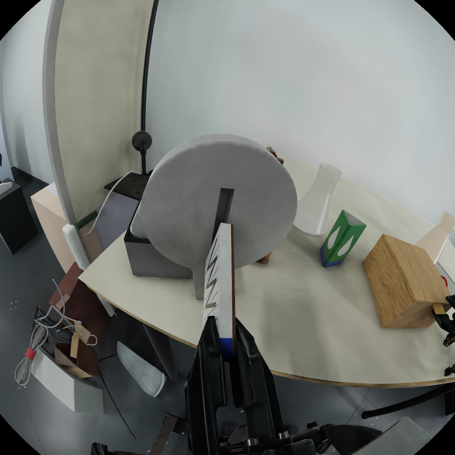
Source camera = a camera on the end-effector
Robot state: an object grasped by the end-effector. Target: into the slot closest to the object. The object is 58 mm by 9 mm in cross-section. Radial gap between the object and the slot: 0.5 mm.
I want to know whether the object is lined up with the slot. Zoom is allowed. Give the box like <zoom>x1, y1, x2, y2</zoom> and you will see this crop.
<zoom>130, 130, 360, 360</zoom>
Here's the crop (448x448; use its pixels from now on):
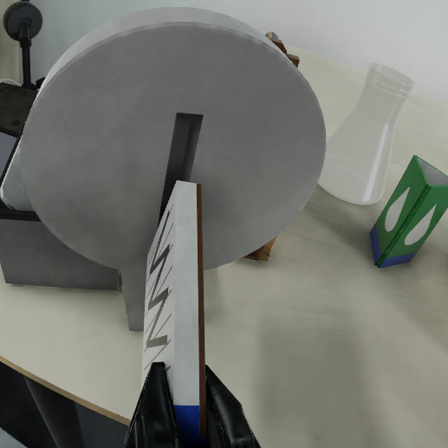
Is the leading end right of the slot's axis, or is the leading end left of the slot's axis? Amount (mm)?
left, 5.5 mm
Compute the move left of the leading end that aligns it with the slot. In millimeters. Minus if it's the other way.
-5.5
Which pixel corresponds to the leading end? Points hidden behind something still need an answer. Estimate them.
(170, 224)
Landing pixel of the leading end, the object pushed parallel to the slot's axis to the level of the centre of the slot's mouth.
(168, 209)
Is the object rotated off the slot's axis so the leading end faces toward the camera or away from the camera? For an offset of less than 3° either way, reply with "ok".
toward
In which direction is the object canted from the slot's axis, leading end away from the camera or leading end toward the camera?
toward
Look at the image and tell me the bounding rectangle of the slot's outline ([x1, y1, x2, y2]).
[157, 112, 203, 230]
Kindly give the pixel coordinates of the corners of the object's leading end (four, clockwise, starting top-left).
(176, 179), (201, 183), (166, 257), (147, 254)
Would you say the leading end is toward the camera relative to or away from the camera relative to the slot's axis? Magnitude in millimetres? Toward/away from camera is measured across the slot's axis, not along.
away, 16.1 mm
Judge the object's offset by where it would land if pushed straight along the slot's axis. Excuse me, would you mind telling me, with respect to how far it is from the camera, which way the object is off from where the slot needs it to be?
Too far from the camera
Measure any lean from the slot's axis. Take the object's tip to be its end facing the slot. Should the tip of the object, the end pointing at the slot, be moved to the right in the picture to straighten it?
No
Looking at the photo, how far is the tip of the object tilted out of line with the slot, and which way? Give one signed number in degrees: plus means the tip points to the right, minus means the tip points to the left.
8°
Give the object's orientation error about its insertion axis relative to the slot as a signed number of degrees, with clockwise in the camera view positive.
5°
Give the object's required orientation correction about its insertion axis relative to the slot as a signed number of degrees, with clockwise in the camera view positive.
-5°
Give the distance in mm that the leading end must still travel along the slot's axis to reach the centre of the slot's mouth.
9.2 mm
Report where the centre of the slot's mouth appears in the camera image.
(177, 178)
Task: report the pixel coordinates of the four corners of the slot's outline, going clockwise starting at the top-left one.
(176, 112), (203, 114), (178, 230), (157, 229)
